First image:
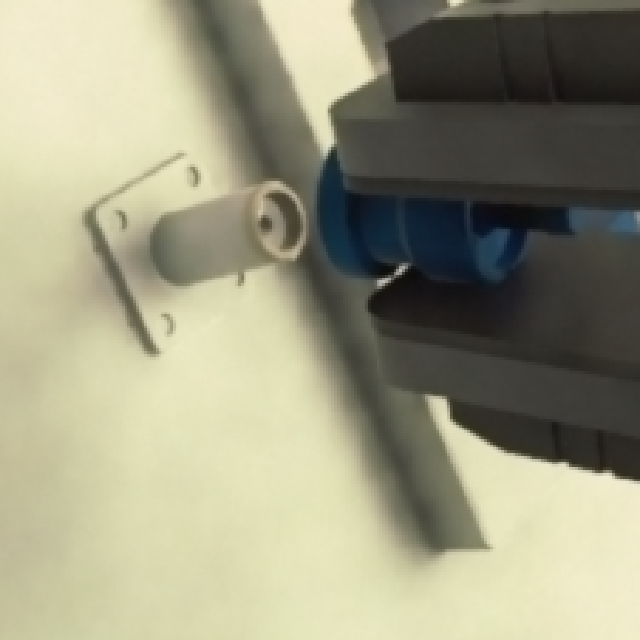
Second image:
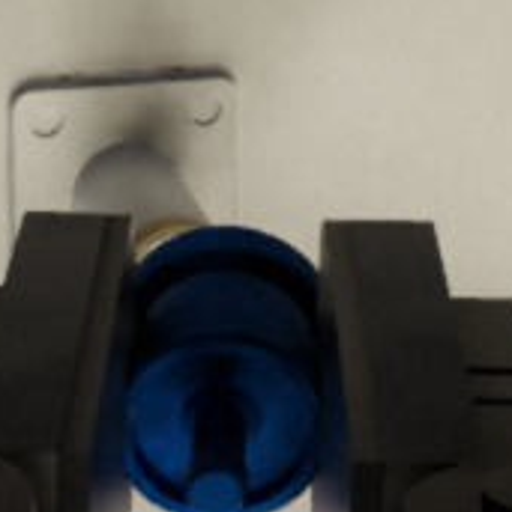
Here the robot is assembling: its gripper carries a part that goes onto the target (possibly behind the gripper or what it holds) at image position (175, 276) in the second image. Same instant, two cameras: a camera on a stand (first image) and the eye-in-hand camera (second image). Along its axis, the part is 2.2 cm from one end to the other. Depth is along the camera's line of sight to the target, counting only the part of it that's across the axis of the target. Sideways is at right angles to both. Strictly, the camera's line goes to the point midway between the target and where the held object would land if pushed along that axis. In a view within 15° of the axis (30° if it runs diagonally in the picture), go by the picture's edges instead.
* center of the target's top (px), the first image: (281, 221)
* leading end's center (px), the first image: (354, 202)
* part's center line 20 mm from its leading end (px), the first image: (554, 212)
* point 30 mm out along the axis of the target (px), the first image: (533, 159)
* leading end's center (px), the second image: (227, 315)
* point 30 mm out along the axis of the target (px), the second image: (289, 482)
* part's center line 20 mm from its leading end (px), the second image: (219, 476)
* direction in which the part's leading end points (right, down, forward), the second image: [0.06, -0.42, 0.91]
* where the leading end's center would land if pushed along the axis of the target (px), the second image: (186, 244)
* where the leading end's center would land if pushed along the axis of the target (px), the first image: (264, 224)

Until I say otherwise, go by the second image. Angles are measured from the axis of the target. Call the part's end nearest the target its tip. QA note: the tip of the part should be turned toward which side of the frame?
Left

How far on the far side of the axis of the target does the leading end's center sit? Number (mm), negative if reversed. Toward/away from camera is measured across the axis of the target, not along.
-1.8

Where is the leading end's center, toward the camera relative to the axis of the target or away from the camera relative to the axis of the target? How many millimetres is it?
toward, 1.8 mm

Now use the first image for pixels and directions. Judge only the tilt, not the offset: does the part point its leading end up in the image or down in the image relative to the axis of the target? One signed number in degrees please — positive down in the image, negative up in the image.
-14

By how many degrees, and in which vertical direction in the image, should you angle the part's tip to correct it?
14° down
